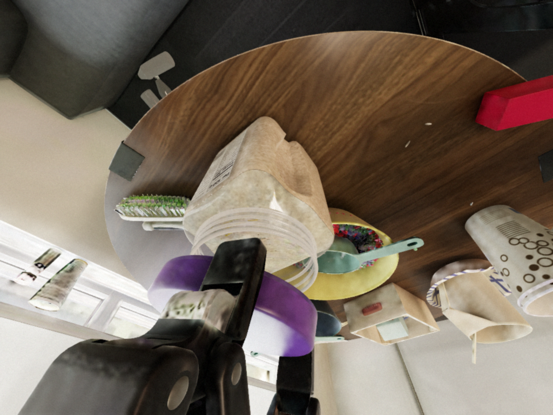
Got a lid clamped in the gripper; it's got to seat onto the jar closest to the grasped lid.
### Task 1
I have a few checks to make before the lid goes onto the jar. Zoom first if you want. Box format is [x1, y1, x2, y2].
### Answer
[120, 100, 430, 410]
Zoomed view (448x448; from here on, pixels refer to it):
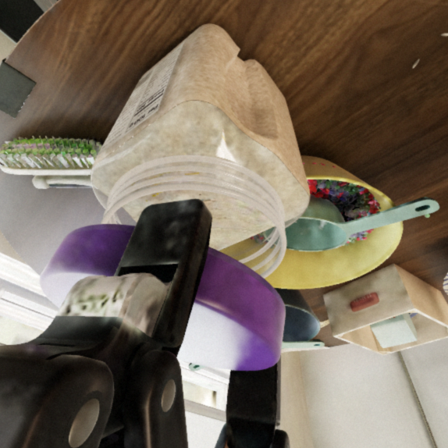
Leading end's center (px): (170, 288)
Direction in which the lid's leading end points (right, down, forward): [0.23, -0.68, 0.70]
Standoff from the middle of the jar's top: 18 mm
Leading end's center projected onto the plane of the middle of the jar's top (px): (176, 251)

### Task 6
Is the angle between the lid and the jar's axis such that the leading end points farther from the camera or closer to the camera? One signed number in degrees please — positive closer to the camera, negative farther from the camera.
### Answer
6

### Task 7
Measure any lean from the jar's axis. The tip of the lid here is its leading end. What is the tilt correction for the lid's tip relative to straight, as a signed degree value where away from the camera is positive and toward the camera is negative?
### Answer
+6°

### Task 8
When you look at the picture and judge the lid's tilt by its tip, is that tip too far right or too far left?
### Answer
The tip is too far right.
